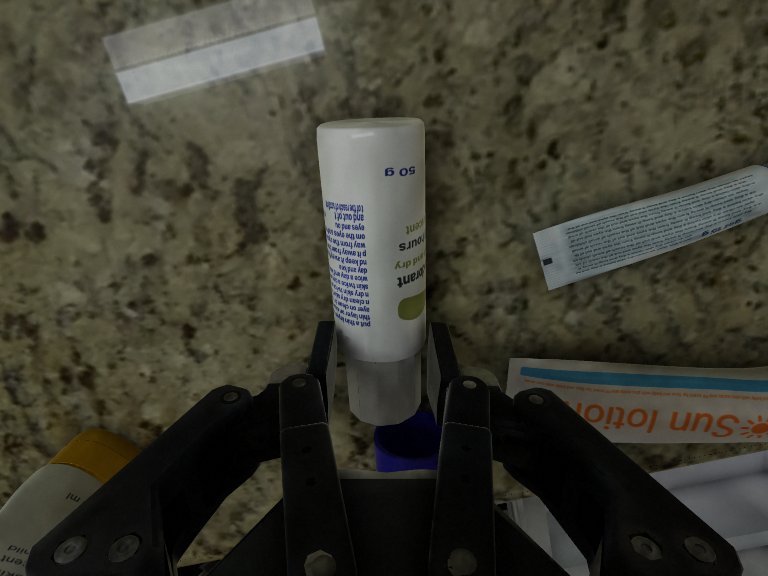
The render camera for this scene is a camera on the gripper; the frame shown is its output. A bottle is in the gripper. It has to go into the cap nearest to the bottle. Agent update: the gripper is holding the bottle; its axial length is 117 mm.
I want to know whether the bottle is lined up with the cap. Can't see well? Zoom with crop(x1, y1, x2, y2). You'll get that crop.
crop(150, 90, 570, 510)
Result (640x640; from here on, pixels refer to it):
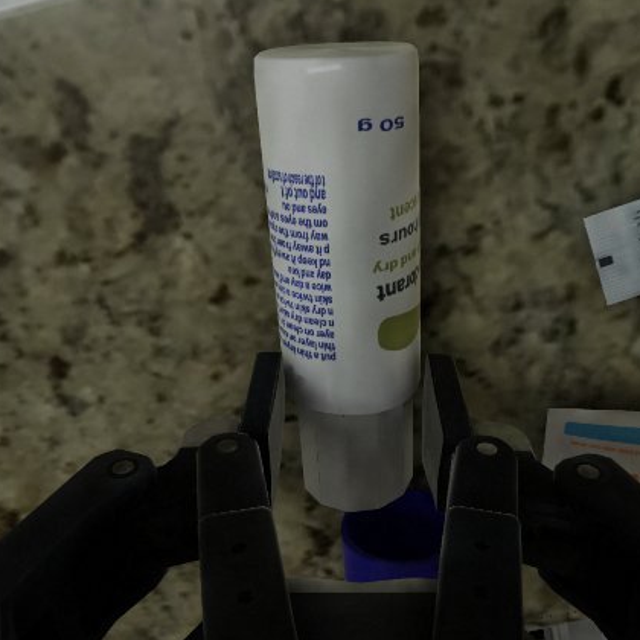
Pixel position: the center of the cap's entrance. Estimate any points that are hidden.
(402, 522)
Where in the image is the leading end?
(357, 472)
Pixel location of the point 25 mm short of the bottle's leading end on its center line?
(353, 402)
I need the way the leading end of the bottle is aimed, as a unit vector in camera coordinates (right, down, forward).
[0.04, 0.90, 0.44]
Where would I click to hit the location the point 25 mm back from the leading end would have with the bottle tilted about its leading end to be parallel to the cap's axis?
(354, 396)
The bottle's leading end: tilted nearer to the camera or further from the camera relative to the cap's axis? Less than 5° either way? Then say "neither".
further
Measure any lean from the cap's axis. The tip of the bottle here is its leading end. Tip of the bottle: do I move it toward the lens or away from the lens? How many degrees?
Toward the lens, 7°
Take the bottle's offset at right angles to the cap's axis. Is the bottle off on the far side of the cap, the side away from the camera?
Yes
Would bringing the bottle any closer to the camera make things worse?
No
